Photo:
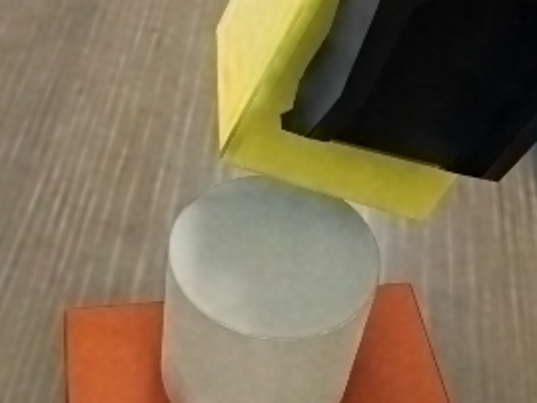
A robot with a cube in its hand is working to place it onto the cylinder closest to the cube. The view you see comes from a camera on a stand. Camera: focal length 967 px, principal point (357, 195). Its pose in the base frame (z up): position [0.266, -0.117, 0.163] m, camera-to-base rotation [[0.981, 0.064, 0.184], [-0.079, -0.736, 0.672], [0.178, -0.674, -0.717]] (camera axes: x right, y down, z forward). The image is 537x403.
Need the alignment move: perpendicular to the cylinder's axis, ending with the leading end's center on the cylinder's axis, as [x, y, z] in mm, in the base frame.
[-3.9, -11.0, 0.0]
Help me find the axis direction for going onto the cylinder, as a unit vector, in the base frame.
[0.00, 0.00, -1.00]
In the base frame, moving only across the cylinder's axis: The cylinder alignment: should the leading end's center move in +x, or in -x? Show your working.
Move right ≈ -1.9 mm, along [0.98, -0.18, 0.00]
Move away from the camera ≈ -11.5 mm, along [0.18, 0.98, 0.00]
x: -1.9 × 0.98 + -11.5 × 0.18 = -3.9 mm
Final answer: -x
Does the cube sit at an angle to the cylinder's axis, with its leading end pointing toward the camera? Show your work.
If it were straight, the cube would be seen about 48° from end-on
It's seen about 57° from end-on
Its top leans 57 - 48 = 9° away from the camera, so its leading end points toward the camera
Final answer: Yes
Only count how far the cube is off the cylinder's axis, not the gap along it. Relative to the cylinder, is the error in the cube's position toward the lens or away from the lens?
Away from the lens
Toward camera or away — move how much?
11.5 mm toward the camera.
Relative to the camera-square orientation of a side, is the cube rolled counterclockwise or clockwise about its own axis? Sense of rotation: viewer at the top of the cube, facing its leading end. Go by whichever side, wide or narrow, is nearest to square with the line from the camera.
Counterclockwise
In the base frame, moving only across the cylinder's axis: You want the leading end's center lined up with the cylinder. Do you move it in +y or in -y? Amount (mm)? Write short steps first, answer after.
Move right ≈ -1.9 mm, along [0.98, -0.18, 0.00]
Move away from the camera ≈ -11.5 mm, along [0.18, 0.98, 0.00]
y: -1.9 × -0.18 + -11.5 × 0.98 = -10.9 mm
Final answer: -y, 10.9 mm
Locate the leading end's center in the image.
(315, 123)
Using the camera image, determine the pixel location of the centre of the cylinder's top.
(276, 249)
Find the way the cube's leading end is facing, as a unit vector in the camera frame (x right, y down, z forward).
[-0.46, 0.68, 0.57]
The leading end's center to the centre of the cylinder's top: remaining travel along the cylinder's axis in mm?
14.3 mm
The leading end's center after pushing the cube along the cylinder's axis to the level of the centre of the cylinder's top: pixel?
(301, 193)
